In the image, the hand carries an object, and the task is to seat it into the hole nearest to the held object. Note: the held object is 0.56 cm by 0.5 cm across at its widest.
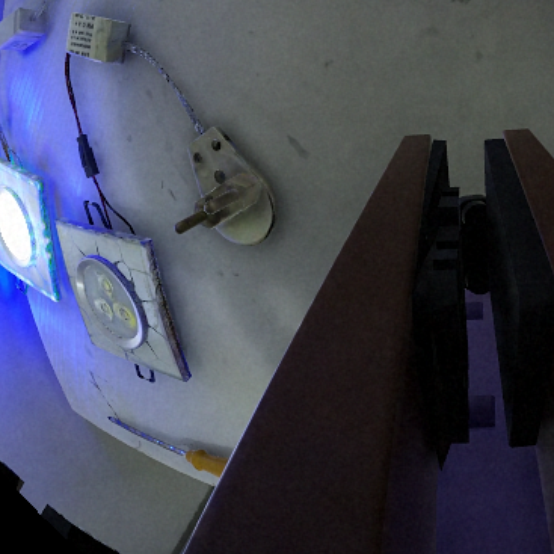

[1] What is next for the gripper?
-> Turn the object 11 degrees clockwise, as seen from its back end. Shift the object 2.3 mm left. Then push it straight in.

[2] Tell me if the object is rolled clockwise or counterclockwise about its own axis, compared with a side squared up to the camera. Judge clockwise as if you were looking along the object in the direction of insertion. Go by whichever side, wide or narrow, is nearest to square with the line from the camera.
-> counterclockwise

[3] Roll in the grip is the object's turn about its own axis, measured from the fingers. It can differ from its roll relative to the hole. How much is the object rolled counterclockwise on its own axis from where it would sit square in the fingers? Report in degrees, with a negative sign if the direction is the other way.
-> 11

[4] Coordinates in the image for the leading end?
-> (478, 289)

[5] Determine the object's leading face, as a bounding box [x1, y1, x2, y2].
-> [460, 280, 493, 297]

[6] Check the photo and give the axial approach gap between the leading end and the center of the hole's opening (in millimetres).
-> 34.1 mm

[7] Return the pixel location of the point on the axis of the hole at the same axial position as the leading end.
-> (465, 284)
